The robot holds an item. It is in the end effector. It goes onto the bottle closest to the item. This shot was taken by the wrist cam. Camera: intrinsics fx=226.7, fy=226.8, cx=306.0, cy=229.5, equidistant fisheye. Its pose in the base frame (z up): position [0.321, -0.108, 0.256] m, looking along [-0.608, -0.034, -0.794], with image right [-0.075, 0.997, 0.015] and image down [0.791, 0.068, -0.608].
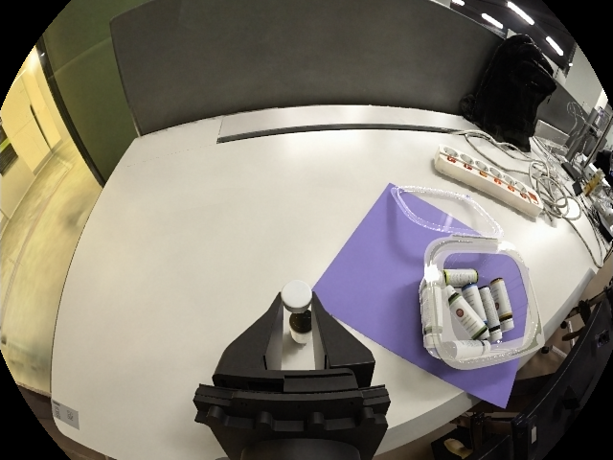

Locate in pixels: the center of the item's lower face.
(296, 299)
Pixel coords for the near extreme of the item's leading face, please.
(297, 313)
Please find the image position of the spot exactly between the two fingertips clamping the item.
(298, 298)
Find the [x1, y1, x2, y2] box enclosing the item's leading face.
[282, 286, 311, 313]
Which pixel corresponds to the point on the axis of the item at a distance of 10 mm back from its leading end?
(296, 295)
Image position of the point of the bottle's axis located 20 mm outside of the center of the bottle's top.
(302, 310)
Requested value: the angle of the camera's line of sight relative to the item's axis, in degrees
19 deg
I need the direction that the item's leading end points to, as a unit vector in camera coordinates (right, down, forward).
[-0.01, 0.60, 0.80]
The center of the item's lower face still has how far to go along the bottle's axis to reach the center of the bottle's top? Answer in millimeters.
Can't tell exactly from this far: about 17 to 38 mm. A closer look would help.
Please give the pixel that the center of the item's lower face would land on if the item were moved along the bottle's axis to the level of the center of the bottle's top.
(297, 311)
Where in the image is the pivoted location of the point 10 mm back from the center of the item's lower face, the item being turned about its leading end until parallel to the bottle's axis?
(296, 295)
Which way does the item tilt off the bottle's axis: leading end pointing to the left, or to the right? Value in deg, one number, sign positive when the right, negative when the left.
0
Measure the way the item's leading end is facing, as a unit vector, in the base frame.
[-0.01, 0.00, -1.00]
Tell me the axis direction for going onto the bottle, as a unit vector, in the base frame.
[0.00, 0.00, -1.00]
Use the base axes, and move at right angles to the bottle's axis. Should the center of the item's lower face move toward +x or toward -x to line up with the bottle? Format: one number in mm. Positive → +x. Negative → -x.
5.6
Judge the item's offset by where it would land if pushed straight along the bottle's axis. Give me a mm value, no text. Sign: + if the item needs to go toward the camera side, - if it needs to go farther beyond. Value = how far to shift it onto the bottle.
6.1
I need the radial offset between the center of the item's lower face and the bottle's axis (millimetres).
7.1 mm
